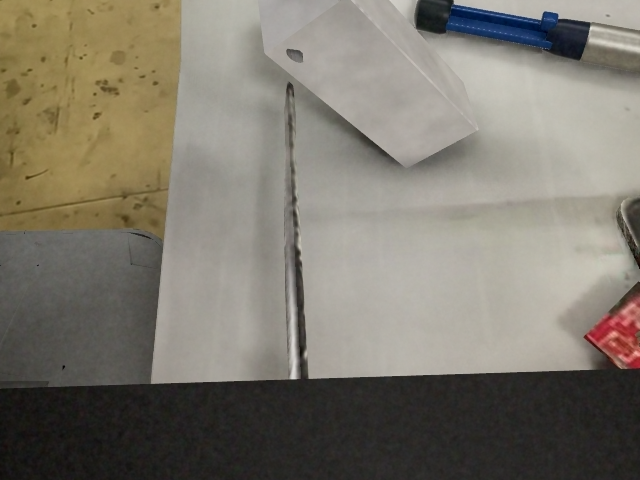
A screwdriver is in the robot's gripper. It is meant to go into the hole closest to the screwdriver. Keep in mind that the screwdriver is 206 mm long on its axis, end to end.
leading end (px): (289, 83)
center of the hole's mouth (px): (295, 55)
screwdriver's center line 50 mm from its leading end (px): (291, 203)
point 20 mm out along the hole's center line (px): (303, 101)
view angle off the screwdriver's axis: 44°
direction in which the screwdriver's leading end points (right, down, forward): [-0.04, -0.84, 0.54]
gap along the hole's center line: 1 mm
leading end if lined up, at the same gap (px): (296, 57)
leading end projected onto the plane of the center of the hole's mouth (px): (289, 81)
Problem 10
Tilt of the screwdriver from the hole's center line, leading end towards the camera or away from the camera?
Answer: away
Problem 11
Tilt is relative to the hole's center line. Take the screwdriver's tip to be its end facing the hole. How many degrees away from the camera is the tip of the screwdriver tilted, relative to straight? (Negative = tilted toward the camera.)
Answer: 2°
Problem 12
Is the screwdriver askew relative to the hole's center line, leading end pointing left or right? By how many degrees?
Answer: right, 5°
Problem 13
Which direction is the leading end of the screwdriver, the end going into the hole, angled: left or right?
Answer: right
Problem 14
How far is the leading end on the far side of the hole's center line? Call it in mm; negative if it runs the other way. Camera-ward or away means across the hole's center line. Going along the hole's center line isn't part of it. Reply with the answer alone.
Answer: +11
